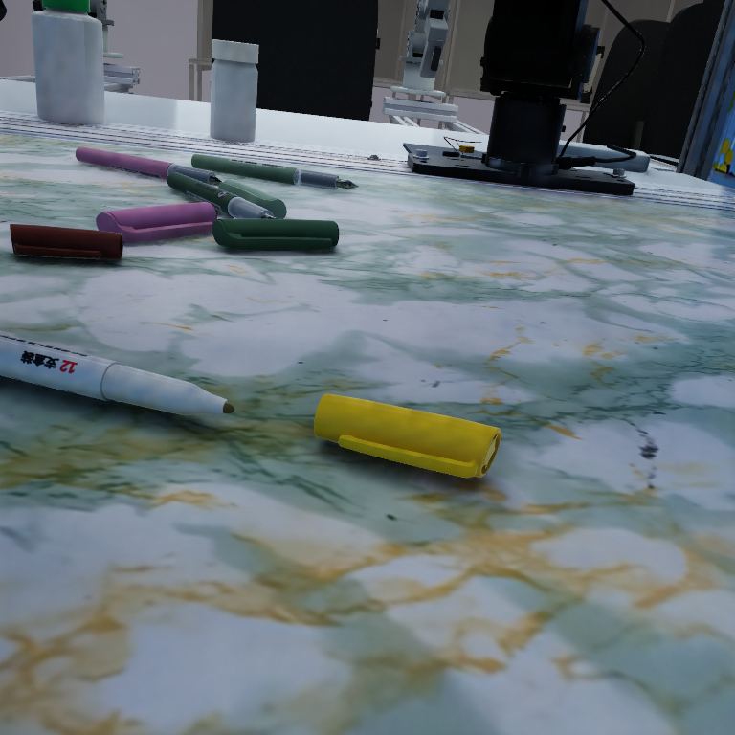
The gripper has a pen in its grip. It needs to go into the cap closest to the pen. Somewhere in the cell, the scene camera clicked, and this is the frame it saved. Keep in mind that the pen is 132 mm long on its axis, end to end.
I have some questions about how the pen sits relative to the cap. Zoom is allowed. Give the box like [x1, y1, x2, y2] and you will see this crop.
[100, 300, 390, 590]
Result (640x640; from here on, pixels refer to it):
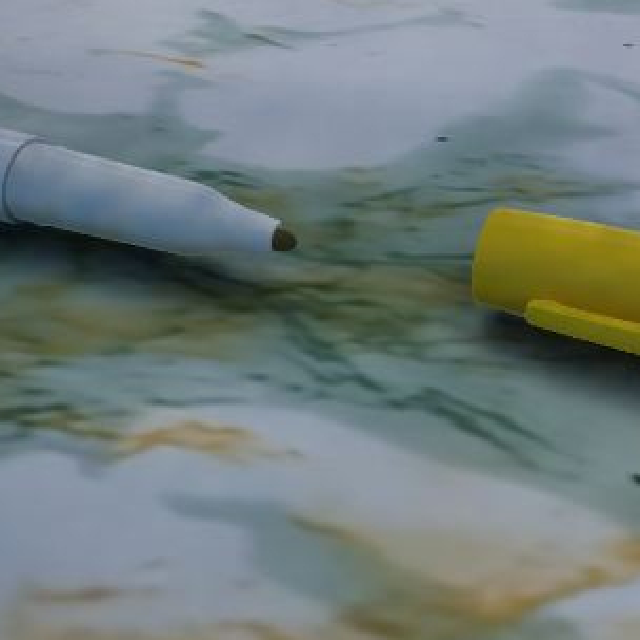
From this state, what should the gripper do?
Move the pen 3.4 mm up in the image and 4.8 mm farther from the camera. Then guide it straight in.
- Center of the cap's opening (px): [487, 255]
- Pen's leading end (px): [296, 244]
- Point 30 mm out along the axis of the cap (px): [234, 198]
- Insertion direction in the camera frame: [0.96, 0.20, -0.21]
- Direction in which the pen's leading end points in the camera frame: [0.96, 0.20, -0.21]
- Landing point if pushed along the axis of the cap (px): [468, 283]
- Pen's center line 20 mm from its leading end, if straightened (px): [129, 206]
